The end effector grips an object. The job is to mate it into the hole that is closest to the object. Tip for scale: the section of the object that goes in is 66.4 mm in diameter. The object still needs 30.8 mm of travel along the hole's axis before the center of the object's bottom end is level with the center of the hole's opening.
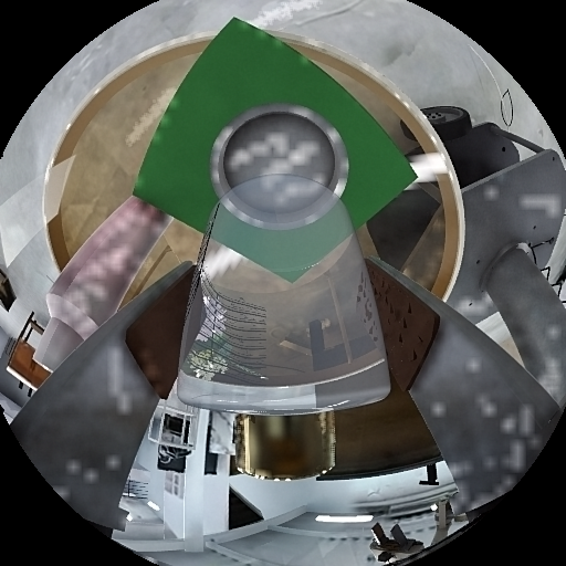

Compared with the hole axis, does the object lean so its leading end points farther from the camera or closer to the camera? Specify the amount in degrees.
Closer, 12 degrees

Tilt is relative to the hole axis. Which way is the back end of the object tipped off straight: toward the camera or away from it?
The back end is tipped away from the camera.

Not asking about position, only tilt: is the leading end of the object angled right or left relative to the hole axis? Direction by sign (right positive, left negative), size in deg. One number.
-1

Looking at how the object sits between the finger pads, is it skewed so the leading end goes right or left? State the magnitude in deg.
0 degrees

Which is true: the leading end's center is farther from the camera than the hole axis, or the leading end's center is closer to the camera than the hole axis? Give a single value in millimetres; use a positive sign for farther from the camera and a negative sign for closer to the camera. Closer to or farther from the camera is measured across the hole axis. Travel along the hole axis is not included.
21
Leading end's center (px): (279,232)
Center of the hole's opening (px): (278,171)
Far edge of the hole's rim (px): (277,223)
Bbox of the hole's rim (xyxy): [218, 111, 340, 223]
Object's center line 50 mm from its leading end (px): (282,337)
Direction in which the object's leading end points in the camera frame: [-0.03, -0.86, 0.52]
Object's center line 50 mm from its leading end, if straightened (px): (279,323)
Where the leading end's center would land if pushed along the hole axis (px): (280,204)
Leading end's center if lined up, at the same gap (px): (278,191)
